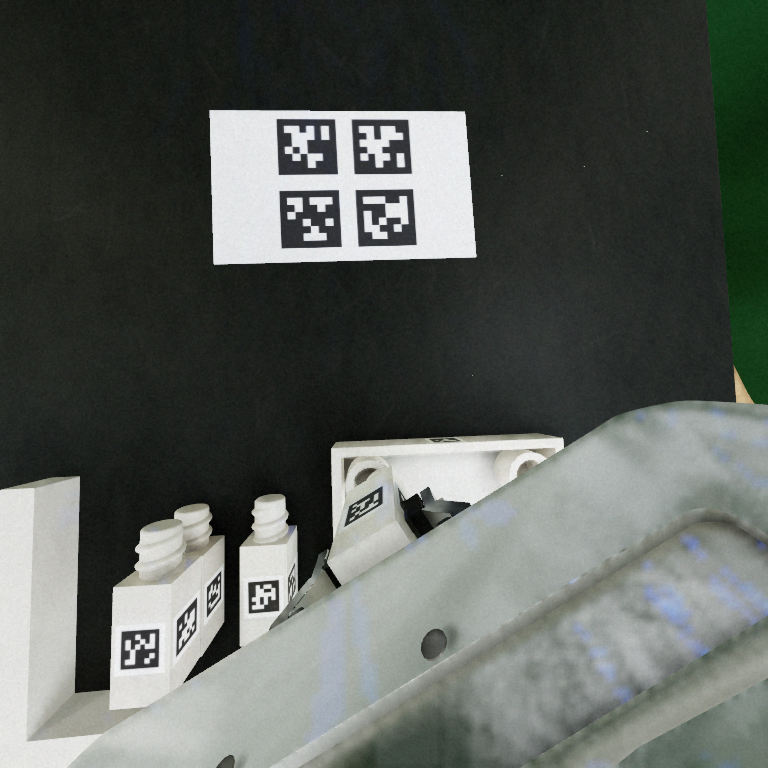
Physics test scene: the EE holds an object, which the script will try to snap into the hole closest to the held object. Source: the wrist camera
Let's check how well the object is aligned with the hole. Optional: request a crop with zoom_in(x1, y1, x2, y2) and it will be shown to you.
zoom_in(310, 440, 440, 570)
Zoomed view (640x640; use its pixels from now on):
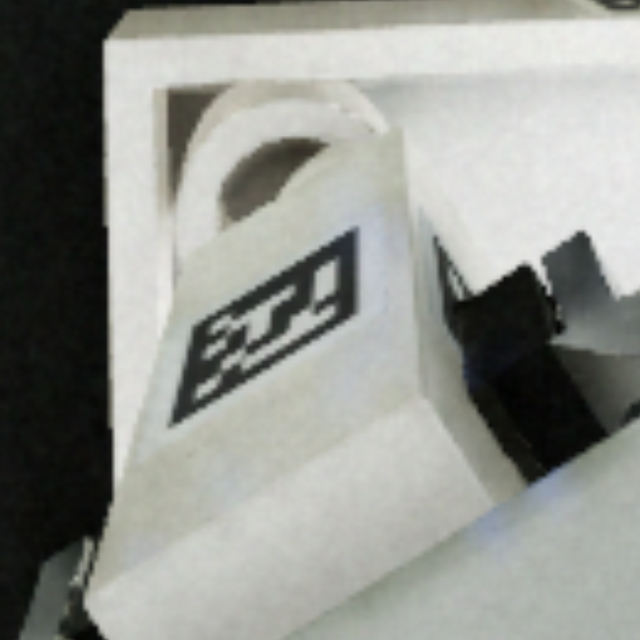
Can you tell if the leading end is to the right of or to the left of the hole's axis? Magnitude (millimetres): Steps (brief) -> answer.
Leading end at (359, 211), hole at (302, 221)
Gap along the axis ≈ 2.7 mm
Pushed straight in, it lands at (358, 206)
Its miss has a component of 58.1 px to the right
Scale that way ≈ 7.38 px/mm
Offset = 58.1 / 7.38 = 7.9 mm
So: 7.9 mm right
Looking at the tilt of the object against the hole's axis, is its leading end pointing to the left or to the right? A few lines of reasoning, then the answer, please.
Leading end at (359, 211)
50 mm back along its center line: (358, 404)
If it were straight, that would be at (388, 349)
The difference has a component of 37.2 px to the left
At about 10.04 px/mm, that's 37.2 / 10.04 = 3.7 mm
Its rear end leans asin(3.7 / 50) = 4° that way, so its leading end points to the right
So: right
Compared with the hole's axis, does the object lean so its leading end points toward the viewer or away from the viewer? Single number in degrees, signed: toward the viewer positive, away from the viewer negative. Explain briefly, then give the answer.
If it were straight, the object would be seen about 16° from end-on
It's seen about 21° from end-on
Its rear end leans 21 - 16 = 5° away from the viewer, so its leading end points toward the viewer
So: 5
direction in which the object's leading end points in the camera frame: [0.00, -0.05, 1.00]
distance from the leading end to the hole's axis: 7.9 mm
